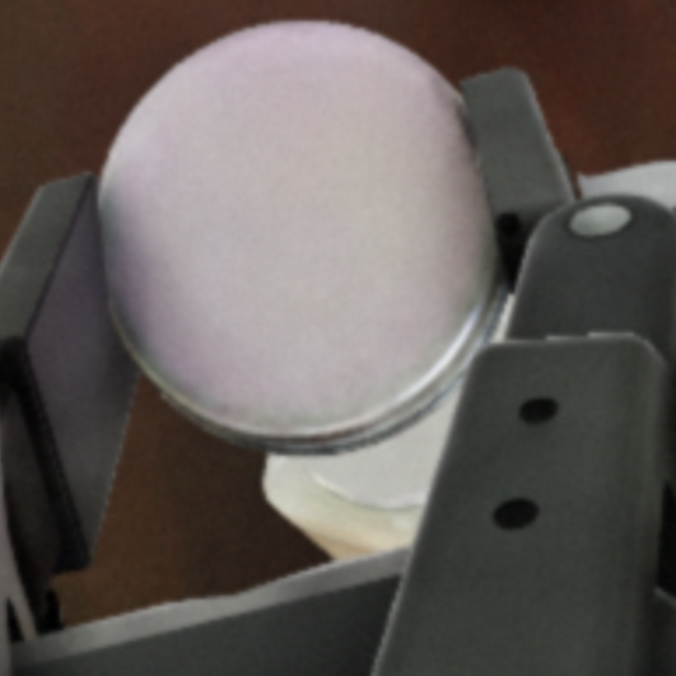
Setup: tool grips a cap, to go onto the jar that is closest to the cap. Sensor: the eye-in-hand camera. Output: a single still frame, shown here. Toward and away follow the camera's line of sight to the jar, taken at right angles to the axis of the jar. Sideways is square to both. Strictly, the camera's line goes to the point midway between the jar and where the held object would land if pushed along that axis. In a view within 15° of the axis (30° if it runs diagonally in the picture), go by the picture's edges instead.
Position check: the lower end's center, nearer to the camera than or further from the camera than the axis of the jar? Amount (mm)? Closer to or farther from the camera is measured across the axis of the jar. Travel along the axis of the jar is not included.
nearer, 7.7 mm
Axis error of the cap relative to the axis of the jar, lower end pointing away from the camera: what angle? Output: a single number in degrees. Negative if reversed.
7
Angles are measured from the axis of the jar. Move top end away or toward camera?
away
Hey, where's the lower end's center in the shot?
[308, 237]
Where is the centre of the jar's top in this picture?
[383, 361]
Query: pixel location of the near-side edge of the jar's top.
[449, 478]
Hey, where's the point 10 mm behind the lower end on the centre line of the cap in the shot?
[292, 216]
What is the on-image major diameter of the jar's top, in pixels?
260 px
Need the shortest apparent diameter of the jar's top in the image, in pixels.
246 px
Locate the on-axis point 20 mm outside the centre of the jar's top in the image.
[362, 324]
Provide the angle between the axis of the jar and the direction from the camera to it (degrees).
17 degrees
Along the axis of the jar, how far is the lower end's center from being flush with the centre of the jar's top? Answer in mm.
78.3 mm
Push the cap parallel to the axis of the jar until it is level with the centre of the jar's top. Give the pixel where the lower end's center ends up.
[406, 408]
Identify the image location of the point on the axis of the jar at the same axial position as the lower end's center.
[279, 177]
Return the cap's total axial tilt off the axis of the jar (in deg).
7 degrees
